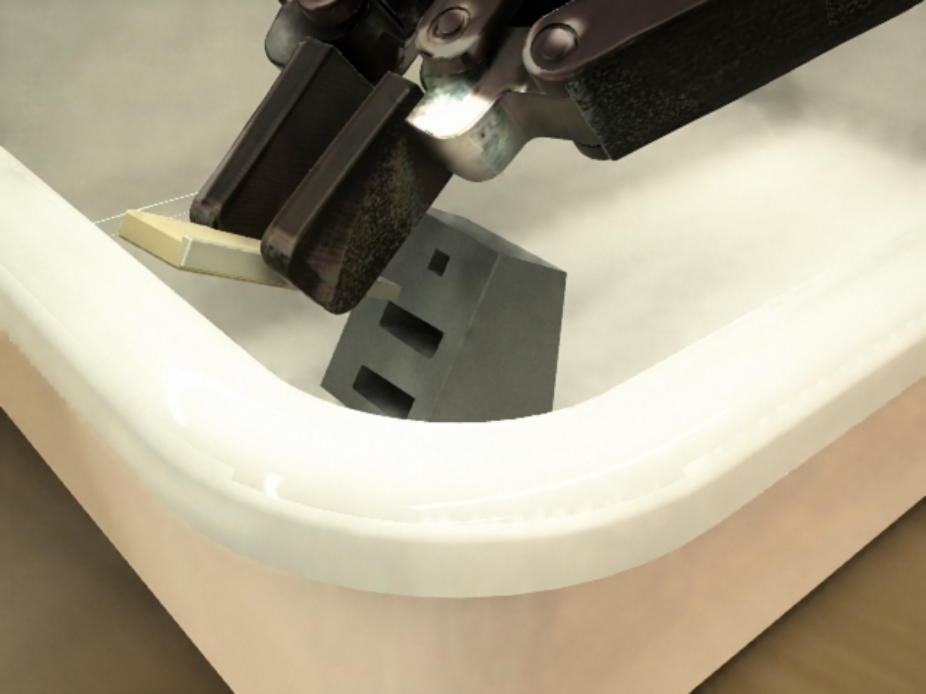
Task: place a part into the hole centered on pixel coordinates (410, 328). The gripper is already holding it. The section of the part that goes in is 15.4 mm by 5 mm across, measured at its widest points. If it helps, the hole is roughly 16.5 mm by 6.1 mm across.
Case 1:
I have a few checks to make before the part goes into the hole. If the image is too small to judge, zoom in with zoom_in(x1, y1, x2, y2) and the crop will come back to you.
zoom_in(130, 70, 540, 480)
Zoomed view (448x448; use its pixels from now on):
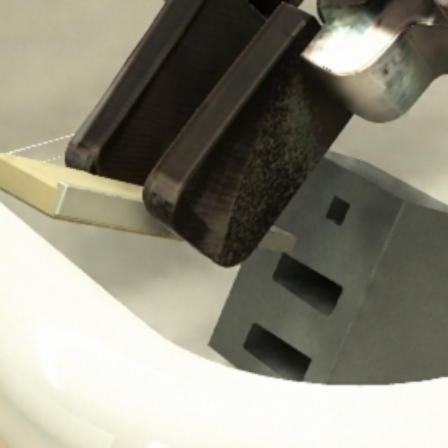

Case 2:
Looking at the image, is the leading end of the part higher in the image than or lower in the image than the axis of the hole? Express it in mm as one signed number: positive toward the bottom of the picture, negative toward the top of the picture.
-7.5

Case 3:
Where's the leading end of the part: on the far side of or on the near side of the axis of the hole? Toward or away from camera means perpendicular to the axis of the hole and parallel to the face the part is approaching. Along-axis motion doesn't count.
far side

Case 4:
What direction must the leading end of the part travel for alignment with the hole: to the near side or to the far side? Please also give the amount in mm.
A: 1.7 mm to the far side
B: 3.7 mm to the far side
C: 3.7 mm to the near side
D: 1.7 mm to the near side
C

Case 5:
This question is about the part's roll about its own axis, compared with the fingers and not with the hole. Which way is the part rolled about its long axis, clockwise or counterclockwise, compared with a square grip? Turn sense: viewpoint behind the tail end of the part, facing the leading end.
counterclockwise

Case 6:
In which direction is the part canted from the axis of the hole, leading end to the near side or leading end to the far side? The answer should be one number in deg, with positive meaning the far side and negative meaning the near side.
8

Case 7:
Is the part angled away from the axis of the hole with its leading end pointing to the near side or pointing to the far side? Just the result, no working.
far side

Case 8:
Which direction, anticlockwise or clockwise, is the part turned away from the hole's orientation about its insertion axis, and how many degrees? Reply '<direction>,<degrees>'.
anticlockwise,3

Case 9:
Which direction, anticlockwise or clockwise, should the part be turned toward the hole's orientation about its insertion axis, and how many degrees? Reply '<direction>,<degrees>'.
clockwise,3
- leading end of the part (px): x=269, y=232
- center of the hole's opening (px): x=306, y=283
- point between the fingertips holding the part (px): x=141, y=216
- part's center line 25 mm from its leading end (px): x=175, y=213
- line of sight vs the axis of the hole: 43°
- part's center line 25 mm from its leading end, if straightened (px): x=159, y=209
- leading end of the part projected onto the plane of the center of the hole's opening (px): x=299, y=239
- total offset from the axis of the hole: 8.3 mm
